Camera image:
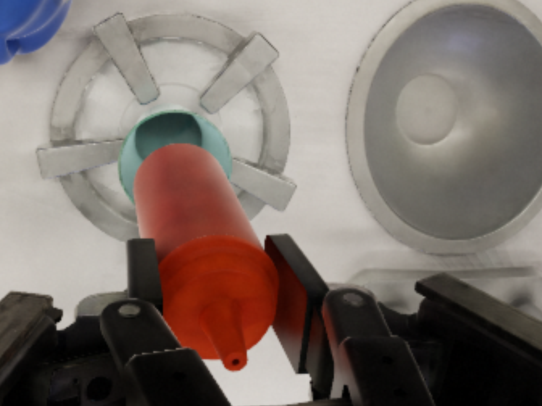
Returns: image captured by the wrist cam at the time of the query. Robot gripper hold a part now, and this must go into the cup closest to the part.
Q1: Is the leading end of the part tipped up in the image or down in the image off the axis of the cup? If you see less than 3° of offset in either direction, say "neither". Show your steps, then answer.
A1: Leading end at [179, 186]
50 mm back along its center line: [197, 243]
If it were straight, that would be at [190, 228]
The difference has a component of 15.7 px down in the image
At about 3.13 px/mm, that's 15.7 / 3.13 = 5.0 mm
Its tail end leans asin(5.0 / 50) = 6° that way, so its leading end points up in the image
Final answer: up
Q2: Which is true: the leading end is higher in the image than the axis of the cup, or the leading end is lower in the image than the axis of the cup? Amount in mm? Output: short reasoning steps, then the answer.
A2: Leading end at [179, 186], cup at [175, 166]
Gap along the axis ≈ 34.4 mm
Pushed straight in, it lands at [174, 166]
Its miss has a component of 0.3 px down in the image
Scale that way ≈ 2.28 px/mm
Offset = 0.3 / 2.28 = 0.1 mm
Final answer: lower, 0.1 mm
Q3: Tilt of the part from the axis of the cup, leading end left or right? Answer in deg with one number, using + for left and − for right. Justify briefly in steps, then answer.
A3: Leading end at [179, 186]
50 mm back along its center line: [197, 243]
If it were straight, that would be at [190, 228]
The difference has a component of 8.5 px right
At about 3.28 px/mm, that's 8.5 / 3.28 = 2.6 mm
Its tail end leans asin(2.6 / 50) = 3° that way, so its leading end points left
Final answer: 3
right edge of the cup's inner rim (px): [229, 167]
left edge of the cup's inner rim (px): [120, 165]
